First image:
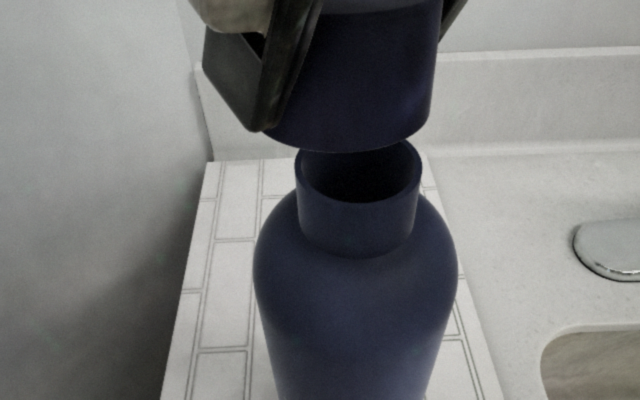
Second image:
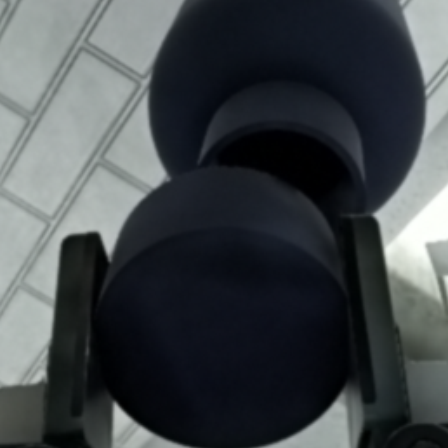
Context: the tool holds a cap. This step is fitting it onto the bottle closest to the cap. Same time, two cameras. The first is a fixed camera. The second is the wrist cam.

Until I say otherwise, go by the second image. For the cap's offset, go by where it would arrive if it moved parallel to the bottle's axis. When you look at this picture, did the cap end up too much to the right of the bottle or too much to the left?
left

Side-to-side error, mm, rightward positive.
-8 mm

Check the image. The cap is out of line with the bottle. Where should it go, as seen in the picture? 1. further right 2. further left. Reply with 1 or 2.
1

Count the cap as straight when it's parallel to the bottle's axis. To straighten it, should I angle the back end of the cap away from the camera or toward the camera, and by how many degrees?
Away from the camera, 8 degrees

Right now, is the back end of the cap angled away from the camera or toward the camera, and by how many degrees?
Toward the camera, 8 degrees

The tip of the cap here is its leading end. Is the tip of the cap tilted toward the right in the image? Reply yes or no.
no

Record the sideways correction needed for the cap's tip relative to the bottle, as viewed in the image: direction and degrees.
Right, 5°

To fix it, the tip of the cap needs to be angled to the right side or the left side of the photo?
It needs to be angled to the right side.

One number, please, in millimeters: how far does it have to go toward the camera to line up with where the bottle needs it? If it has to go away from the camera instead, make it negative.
+3 mm

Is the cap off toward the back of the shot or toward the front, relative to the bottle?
Toward the back
